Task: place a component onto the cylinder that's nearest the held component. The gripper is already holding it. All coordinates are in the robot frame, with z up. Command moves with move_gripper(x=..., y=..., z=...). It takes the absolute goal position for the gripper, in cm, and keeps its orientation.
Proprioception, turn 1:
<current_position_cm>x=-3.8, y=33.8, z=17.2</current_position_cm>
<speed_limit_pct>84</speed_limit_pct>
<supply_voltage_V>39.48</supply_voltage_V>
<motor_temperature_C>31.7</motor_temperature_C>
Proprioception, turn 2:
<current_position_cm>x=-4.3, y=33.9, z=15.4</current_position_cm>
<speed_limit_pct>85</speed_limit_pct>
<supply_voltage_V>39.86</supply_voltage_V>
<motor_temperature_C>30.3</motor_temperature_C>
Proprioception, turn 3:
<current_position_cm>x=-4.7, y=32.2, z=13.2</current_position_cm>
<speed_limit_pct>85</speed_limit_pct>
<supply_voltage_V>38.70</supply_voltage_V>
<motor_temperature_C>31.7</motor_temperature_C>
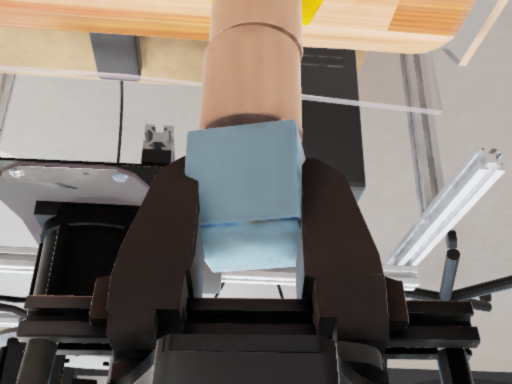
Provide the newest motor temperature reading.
31.7 C

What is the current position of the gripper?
x=-4.7, y=32.2, z=13.2

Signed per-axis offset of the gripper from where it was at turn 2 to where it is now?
x=-0.4, y=-1.7, z=-2.2

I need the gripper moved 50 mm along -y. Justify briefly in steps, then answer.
Now at x=-4.7, y=32.2, z=13.2
Move by x=0.0, y=-5.0, z=0.0
x: -4.7 + 0.0 = -4.7
y: 32.2 - 5.0 = 27.2
z: 13.2 + 0.0 = 13.2
So: move_gripper(x=-4.7, y=27.2, z=13.2)
